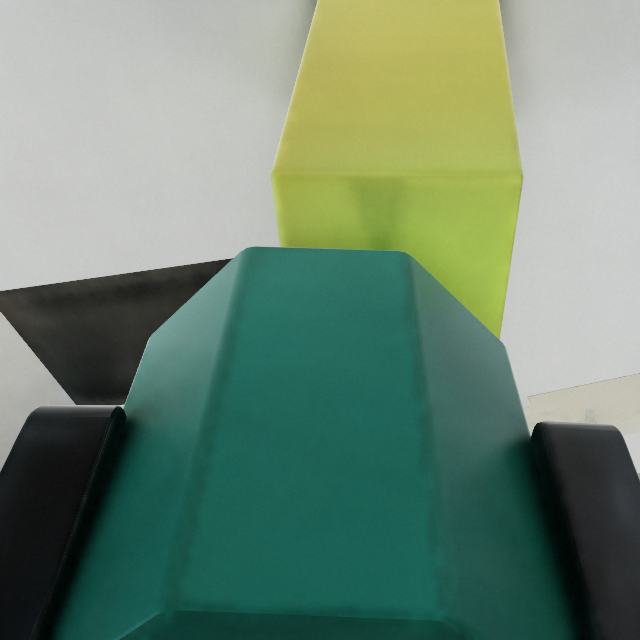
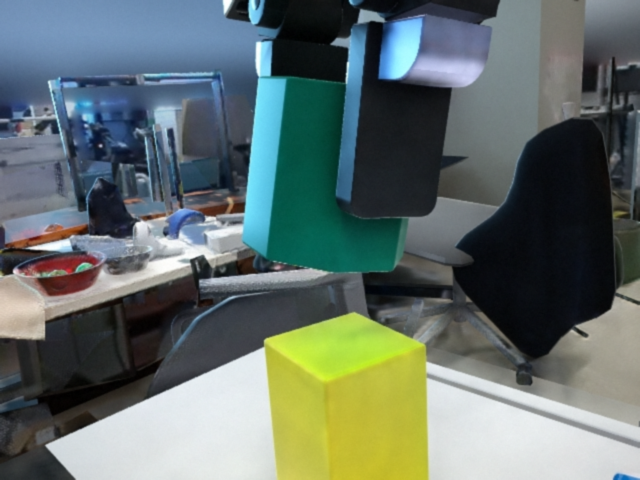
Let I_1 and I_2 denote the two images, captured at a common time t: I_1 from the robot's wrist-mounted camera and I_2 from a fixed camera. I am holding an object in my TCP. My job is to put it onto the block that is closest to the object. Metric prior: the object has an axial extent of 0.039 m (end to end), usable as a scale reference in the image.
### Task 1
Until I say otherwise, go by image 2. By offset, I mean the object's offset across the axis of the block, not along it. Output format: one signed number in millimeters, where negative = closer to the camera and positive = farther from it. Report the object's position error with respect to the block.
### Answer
5.6

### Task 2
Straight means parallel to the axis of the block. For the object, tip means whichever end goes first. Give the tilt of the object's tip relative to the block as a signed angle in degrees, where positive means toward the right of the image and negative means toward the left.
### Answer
-11°

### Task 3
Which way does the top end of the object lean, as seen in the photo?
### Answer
Right

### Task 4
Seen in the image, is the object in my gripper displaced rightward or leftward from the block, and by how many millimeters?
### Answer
Leftward, 3.0 mm

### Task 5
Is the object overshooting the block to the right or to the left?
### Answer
left

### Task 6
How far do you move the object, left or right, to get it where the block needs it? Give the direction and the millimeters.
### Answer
3.0 mm right
